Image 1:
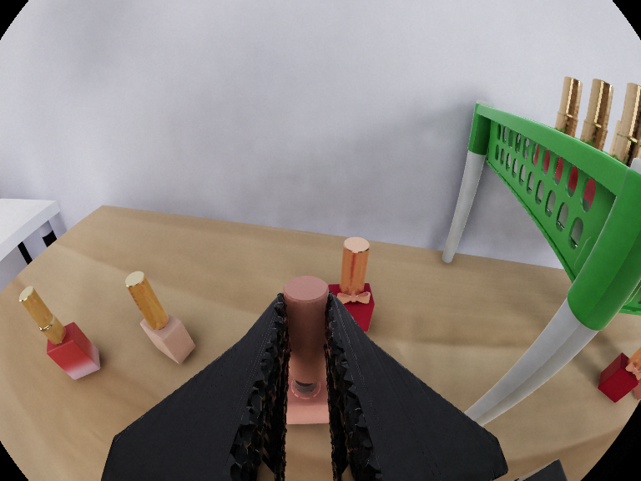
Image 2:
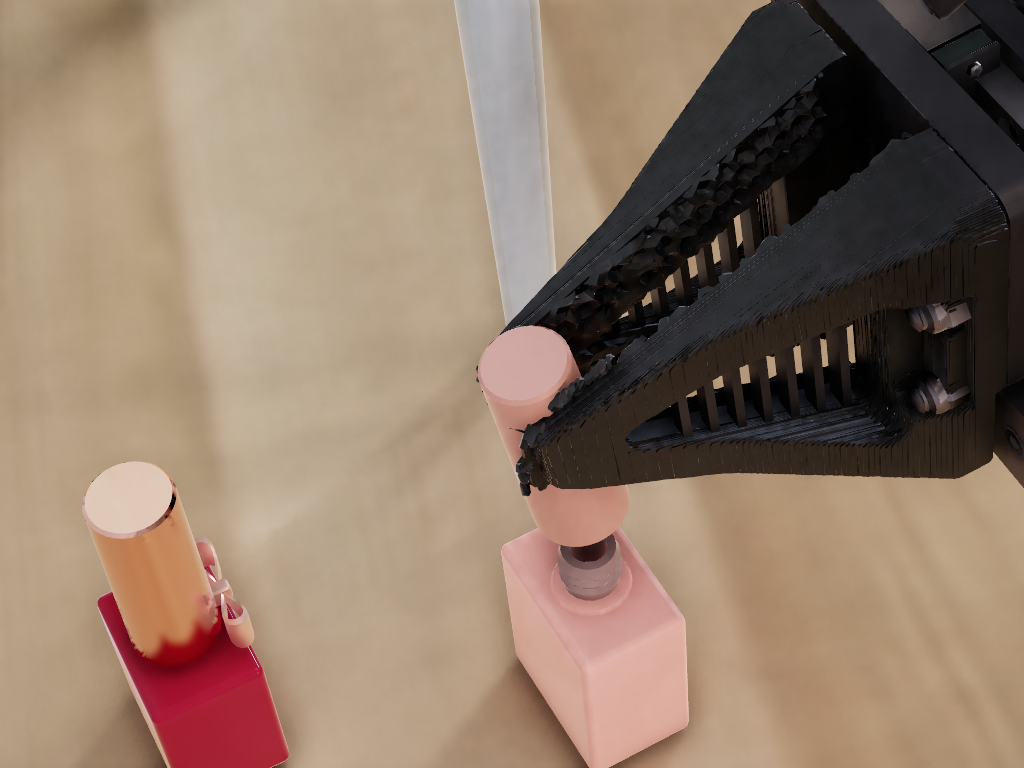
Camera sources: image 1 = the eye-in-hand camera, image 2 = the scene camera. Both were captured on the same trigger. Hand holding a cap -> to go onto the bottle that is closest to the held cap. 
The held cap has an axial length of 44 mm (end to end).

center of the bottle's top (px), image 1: (305, 377)
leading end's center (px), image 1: (308, 367)
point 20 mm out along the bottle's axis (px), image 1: (303, 356)
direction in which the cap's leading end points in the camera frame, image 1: [0.00, 0.91, 0.42]
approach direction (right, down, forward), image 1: [-0.01, 0.82, 0.57]
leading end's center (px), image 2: (580, 503)
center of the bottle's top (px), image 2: (588, 546)
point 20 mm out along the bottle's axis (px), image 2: (581, 479)
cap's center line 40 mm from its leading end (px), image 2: (529, 376)
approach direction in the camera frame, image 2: [0.08, 0.62, 0.78]
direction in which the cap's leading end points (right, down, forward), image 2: [0.23, 0.55, 0.80]
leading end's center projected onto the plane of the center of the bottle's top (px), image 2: (584, 537)
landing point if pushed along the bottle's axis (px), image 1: (309, 377)
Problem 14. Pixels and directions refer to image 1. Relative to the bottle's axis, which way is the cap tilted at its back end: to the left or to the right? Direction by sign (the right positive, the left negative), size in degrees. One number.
1
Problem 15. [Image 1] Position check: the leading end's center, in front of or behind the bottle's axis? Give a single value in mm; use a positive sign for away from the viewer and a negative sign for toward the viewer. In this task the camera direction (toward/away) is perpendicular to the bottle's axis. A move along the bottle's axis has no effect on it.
-0.3
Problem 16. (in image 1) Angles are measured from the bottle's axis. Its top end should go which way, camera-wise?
Toward the camera.
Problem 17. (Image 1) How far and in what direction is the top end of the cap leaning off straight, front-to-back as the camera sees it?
10° away from the camera
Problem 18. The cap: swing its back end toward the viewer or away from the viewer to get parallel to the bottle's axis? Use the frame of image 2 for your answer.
away
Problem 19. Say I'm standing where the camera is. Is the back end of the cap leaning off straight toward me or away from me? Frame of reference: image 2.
Toward
